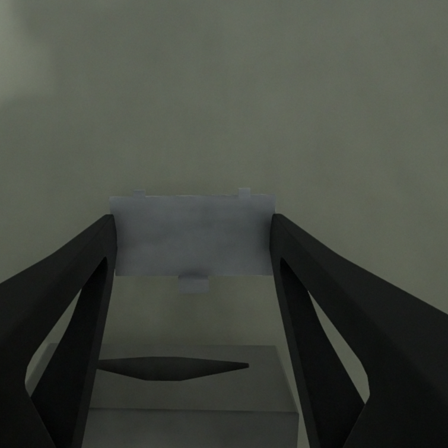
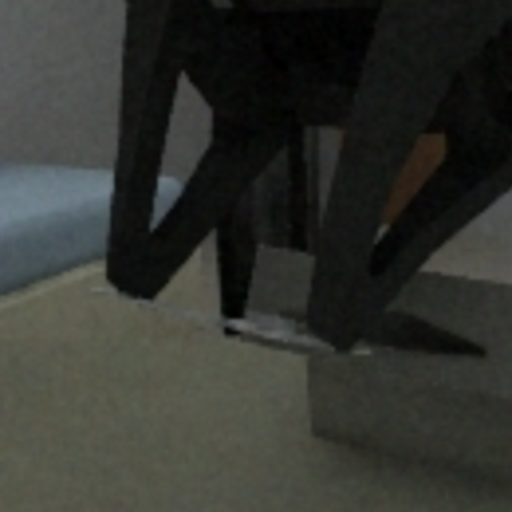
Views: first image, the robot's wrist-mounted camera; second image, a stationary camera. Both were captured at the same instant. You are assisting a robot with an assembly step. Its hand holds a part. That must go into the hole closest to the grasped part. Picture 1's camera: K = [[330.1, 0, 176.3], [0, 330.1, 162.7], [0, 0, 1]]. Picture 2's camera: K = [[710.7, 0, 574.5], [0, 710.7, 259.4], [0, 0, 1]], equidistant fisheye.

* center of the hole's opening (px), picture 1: [163, 368]
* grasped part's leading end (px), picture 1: [193, 289]
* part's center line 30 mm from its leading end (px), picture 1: [191, 213]
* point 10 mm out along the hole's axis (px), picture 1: [163, 345]
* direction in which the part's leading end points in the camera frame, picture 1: [0.03, 0.97, 0.22]
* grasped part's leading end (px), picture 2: [276, 327]
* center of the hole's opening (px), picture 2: [376, 325]
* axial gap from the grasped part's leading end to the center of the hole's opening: 29.2 mm
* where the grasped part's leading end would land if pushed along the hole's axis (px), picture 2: [336, 338]
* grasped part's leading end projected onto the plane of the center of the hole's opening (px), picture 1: [194, 357]
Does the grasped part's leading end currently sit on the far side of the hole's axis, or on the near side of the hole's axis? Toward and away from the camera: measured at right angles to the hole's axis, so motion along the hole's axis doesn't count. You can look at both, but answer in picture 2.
far side
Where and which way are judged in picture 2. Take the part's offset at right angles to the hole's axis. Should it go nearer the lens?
Yes
